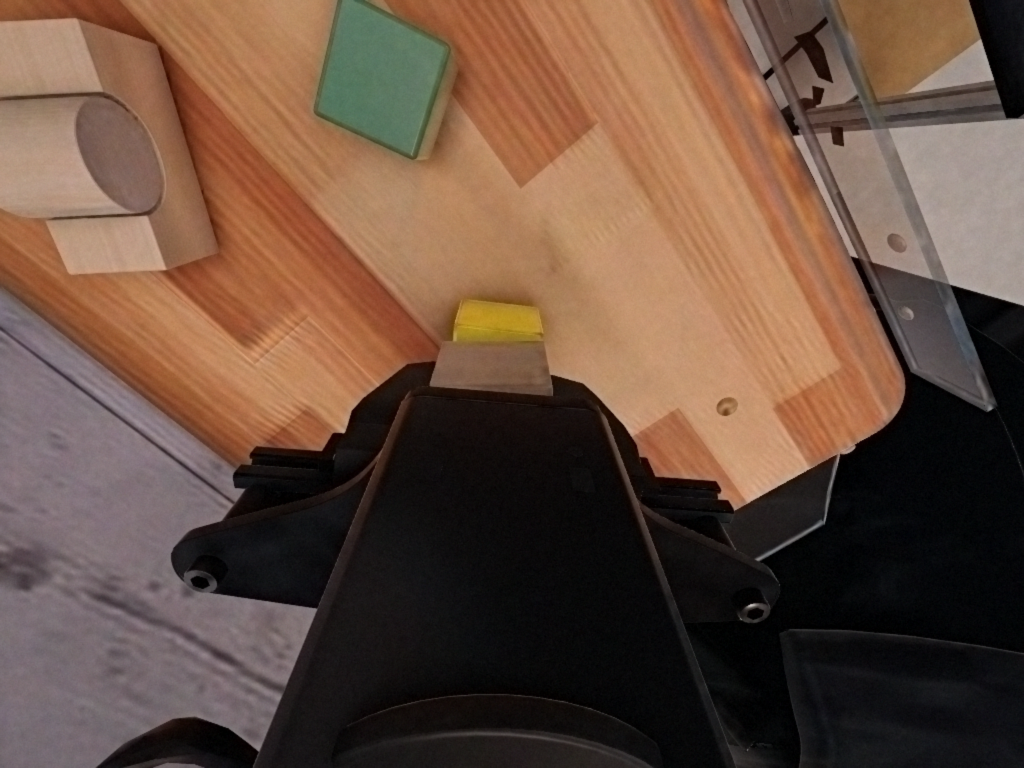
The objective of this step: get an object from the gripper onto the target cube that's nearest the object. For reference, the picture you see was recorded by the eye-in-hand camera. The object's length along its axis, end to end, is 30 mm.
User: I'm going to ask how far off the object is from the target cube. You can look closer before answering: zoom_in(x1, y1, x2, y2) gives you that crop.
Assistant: zoom_in(430, 290, 590, 450)
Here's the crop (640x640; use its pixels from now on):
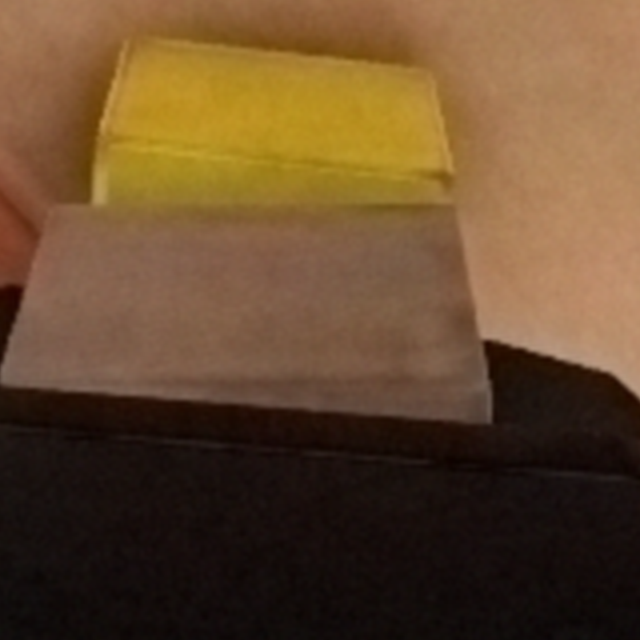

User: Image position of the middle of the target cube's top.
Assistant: (259, 318)

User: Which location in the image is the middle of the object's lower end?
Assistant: (257, 375)

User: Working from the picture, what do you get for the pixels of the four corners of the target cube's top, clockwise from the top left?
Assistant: (93, 133), (459, 174), (409, 486), (71, 453)

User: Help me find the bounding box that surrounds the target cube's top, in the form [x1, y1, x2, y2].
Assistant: [71, 133, 459, 486]

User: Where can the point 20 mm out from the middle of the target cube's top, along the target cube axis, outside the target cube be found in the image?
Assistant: (254, 430)

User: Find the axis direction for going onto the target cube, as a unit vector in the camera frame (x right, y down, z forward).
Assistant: [-0.02, -0.43, 0.90]

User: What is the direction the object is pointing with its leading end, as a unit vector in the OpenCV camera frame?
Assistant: [-0.01, -0.46, 0.89]

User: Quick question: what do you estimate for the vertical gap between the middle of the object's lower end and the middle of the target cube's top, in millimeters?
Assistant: 11.7

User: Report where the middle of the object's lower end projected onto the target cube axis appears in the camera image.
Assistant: (256, 380)

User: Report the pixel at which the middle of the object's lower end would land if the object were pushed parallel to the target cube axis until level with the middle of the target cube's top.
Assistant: (259, 314)

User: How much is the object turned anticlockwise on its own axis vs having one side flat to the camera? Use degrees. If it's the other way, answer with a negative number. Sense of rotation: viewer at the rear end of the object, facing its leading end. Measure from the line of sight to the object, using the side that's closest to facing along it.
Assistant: 3

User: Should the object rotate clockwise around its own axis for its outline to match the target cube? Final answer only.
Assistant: Yes

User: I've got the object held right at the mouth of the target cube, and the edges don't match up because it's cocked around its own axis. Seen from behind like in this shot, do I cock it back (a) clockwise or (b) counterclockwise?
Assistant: a
